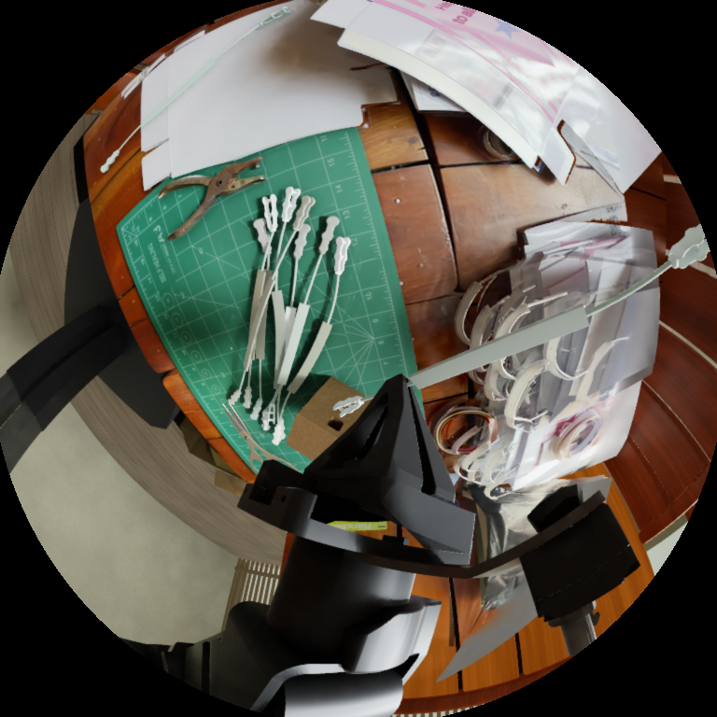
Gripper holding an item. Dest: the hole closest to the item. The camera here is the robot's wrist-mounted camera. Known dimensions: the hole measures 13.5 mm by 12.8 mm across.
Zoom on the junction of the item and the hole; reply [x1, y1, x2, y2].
[270, 350, 370, 450]
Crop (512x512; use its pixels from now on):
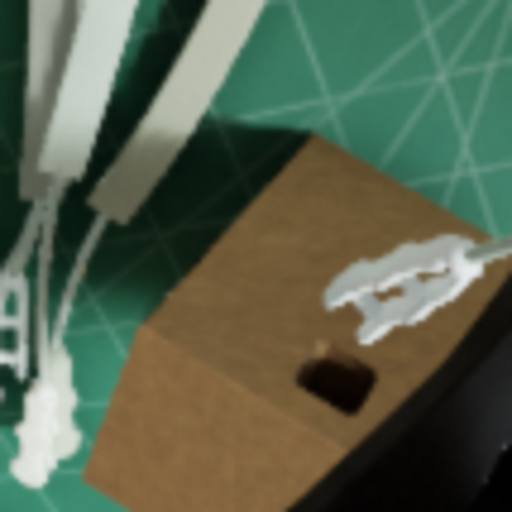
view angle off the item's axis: 32°
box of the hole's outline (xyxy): [290, 337, 382, 419]
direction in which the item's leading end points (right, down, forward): [-0.56, 0.35, 0.75]
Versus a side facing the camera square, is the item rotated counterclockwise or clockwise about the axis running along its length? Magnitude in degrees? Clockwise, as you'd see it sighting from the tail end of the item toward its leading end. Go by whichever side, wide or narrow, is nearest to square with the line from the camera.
24° counterclockwise
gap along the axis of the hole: 24 mm
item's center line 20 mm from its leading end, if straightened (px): (399, 217)
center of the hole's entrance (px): (337, 377)
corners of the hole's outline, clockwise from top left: (320, 337), (382, 373), (354, 419), (290, 381)
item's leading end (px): (352, 306)
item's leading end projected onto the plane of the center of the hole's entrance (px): (302, 398)
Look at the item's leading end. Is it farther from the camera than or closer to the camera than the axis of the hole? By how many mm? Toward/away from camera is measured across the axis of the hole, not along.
9 mm closer
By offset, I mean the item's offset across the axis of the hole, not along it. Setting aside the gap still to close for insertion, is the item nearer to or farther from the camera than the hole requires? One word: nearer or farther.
nearer
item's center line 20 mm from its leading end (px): (420, 280)
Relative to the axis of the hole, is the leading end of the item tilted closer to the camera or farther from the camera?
farther
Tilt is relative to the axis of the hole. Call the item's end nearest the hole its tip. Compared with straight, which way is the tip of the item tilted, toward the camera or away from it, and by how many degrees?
Away from the camera, 23°
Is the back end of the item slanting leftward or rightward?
It slants rightward.
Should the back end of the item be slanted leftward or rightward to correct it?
It should be slanted leftward.
